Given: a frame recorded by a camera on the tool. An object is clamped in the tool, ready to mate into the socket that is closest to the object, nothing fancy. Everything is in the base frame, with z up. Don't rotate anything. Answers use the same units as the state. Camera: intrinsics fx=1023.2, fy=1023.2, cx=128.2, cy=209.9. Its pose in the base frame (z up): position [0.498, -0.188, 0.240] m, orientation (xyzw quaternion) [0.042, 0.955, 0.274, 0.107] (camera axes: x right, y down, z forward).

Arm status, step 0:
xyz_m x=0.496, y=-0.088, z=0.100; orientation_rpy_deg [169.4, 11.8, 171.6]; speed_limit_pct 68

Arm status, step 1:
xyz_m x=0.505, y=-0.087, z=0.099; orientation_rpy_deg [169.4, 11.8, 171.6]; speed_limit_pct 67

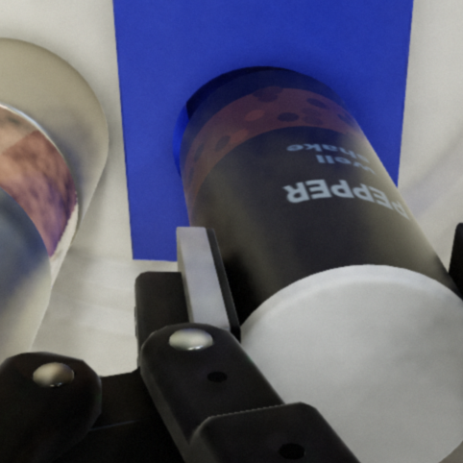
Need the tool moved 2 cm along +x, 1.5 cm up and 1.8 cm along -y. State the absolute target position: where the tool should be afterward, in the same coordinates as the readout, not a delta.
x=0.525, y=-0.105, z=0.114

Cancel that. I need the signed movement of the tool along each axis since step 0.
x=0.009, y=0.001, z=-0.001

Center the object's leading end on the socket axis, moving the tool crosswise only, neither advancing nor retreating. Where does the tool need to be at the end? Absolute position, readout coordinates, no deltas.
x=0.507, y=-0.084, z=0.099
